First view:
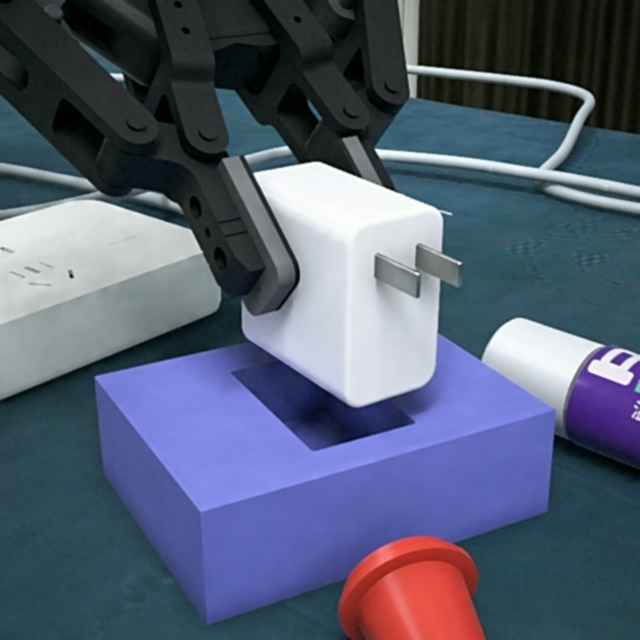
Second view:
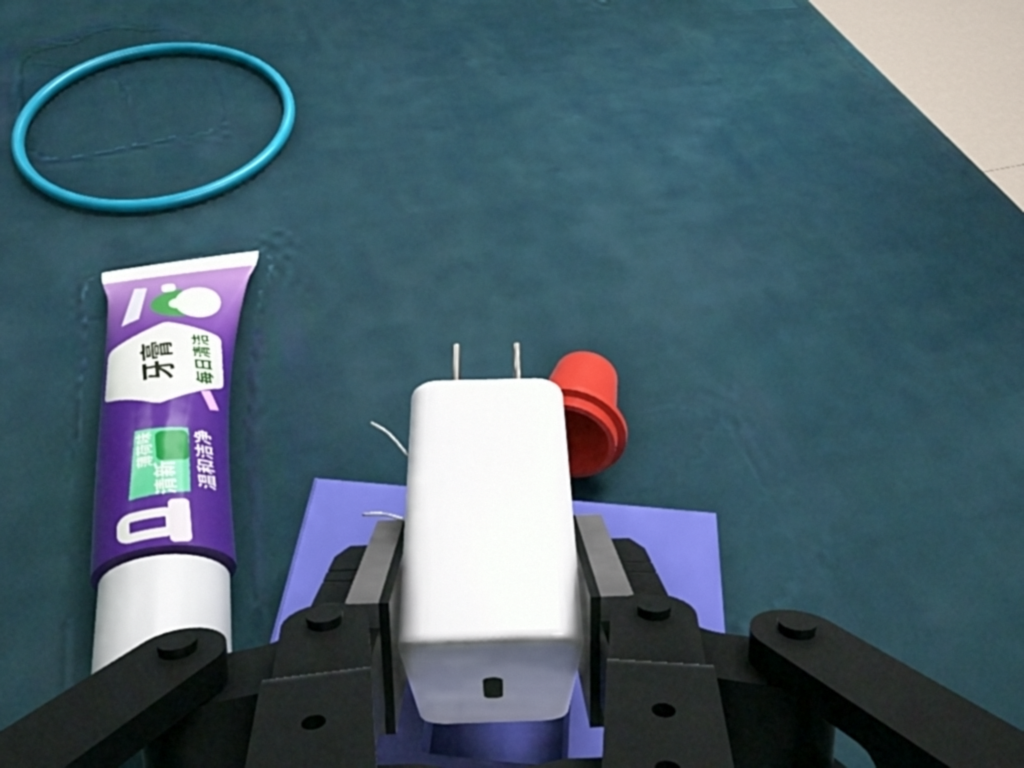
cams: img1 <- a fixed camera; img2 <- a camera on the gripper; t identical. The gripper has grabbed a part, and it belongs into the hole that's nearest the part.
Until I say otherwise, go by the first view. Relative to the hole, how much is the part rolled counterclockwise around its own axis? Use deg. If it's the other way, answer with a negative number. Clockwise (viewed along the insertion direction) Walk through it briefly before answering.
Across its bottom, its midline runs from [295, 375] to [373, 352]
Matched to the hole, that would run from [292, 372] to [376, 354]
So it's rolled about 7° counterclockwise
Final answer: 7
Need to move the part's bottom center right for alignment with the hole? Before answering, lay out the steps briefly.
Bottom at [335, 363], hole at [318, 396]
Gap along the axis ≈ 11.0 mm
Pushed straight in, it lands at [335, 398]
Its miss has a component of 16.4 px right
Scale that way ≈ 3.6 px/mm
Offset = 16.4 / 3.6 = 4.6 mm
Final answer: No
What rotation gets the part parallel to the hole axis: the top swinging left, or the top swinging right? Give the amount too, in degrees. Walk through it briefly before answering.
Bottom at [335, 363]
30 mm back along its center line: [336, 260]
If it were straight, that would be at [334, 260]
The difference has a component of 1.8 px right
At about 3.81 px/mm, that's 1.8 / 3.81 = 0.5 mm
Its top leans asin(0.5 / 30) = 1° that way, so its bottom points left
Final answer: Left, 1 degree
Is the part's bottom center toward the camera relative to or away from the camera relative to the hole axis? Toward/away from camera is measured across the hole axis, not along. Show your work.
The first view: bottom at [335, 363], hole at [318, 396]
The second view: bottom at [492, 603], hole at [504, 637]
Let g be the gap along the axis, d the offset away from the first view's camera, and s the offset to the right in the first view
s ≈ 4.6 mm
In the first view it looks 8.9 mm out along the axis: 0.89 g + 0.46 d = 8.9
In the second view it looks 7.1 mm out along the axis: 0.32 g - 0.81 d + 0.49 s = 7.1
Solving: g = 10.9 mm, d = -1.7 mm
Final answer: Toward
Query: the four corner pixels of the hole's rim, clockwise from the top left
[229, 371], [324, 349], [417, 423], [312, 451]
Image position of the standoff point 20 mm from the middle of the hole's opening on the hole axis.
[318, 330]
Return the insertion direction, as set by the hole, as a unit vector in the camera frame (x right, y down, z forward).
[0.01, 0.92, 0.40]
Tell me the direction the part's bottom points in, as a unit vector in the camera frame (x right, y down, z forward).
[-0.01, 0.92, 0.40]
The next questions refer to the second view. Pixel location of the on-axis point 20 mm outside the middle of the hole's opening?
[506, 605]
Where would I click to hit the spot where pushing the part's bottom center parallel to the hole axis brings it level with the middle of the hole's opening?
[492, 620]
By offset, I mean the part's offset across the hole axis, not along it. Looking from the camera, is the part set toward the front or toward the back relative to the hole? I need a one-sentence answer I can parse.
It is set toward the back.
